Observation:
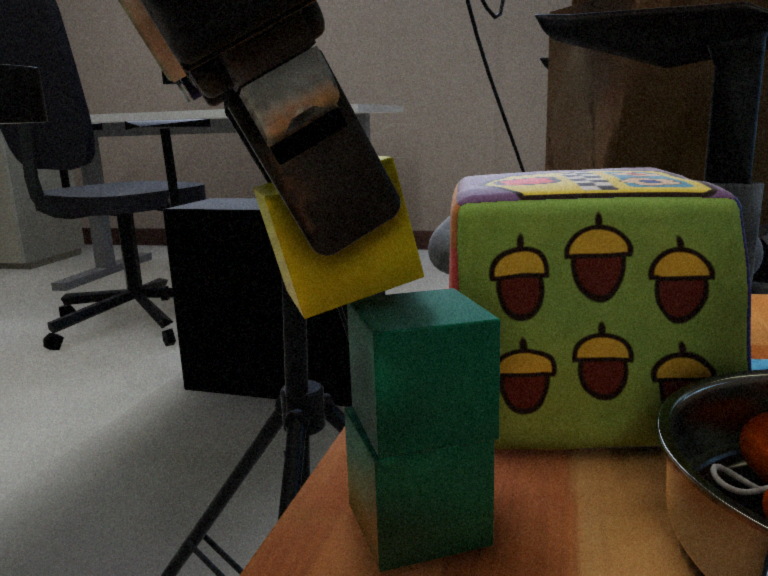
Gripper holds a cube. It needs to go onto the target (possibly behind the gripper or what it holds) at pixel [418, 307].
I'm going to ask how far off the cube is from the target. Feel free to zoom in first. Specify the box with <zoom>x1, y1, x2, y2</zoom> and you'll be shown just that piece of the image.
<zoom>160, 50, 550, 440</zoom>
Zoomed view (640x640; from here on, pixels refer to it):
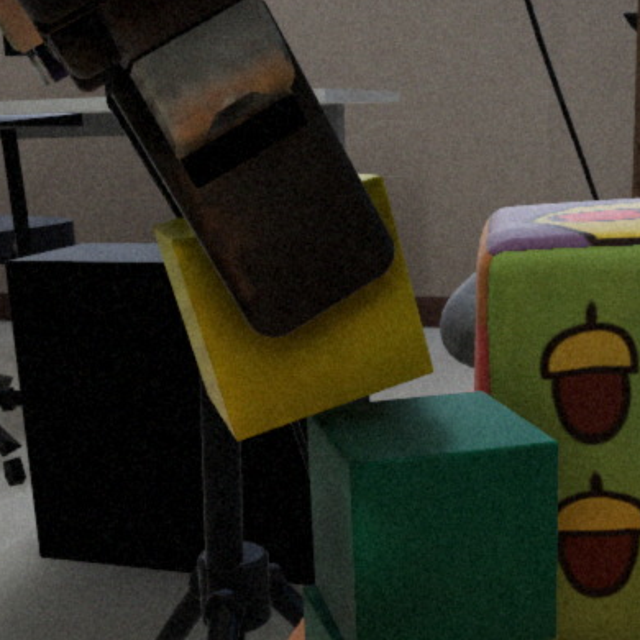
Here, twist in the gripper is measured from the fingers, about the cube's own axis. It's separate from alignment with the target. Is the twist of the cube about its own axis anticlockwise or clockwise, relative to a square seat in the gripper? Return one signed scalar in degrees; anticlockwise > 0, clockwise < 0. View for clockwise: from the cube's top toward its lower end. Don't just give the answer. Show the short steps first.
Across its lower end, its midline runs from (221, 417) to (403, 354)
Square in the fingers, that would run from (220, 416) to (404, 354)
So it's rolled about 2° anticlockwise
So: 2
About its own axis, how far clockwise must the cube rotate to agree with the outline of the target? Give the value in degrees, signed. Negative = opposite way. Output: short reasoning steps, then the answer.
Across its lower end, its midline runs from (221, 417) to (403, 354)
Matched to the target, that would run from (220, 416) to (404, 354)
So it's rolled about 2° anticlockwise
So: 2
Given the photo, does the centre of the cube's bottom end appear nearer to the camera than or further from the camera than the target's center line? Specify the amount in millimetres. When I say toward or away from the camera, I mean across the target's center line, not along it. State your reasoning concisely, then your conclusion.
Lower end at (314, 384), target at (424, 422)
Gap along the axis ≈ 3.8 mm
Pushed straight on, it lands at (315, 409)
Its miss has a component of 17.4 px further from the camera
Scale that way ≈ 1.87 px/mm
Offset = 17.4 / 1.87 = 9.3 mm
So: 9.3 mm further
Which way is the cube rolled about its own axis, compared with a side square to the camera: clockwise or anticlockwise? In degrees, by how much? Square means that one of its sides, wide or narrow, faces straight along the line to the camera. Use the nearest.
9° anticlockwise
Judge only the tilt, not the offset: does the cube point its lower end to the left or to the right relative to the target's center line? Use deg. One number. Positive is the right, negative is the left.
13
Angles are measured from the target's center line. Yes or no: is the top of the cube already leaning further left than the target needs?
yes
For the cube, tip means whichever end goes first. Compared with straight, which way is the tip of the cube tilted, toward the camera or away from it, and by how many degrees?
Away from the camera, 2°
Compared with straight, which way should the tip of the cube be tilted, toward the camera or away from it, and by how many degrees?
Toward the camera, 2°
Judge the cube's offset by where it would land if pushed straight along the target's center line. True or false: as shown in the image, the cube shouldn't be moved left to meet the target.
True
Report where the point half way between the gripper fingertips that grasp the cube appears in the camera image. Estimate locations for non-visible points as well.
(299, 289)
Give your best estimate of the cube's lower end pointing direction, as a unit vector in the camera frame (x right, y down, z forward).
[0.26, 0.92, 0.29]
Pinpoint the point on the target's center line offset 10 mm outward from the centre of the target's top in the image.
(422, 355)
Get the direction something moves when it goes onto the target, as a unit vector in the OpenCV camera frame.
[0.03, 0.97, 0.25]
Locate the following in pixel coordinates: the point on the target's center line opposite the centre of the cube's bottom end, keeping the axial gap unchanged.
(423, 397)
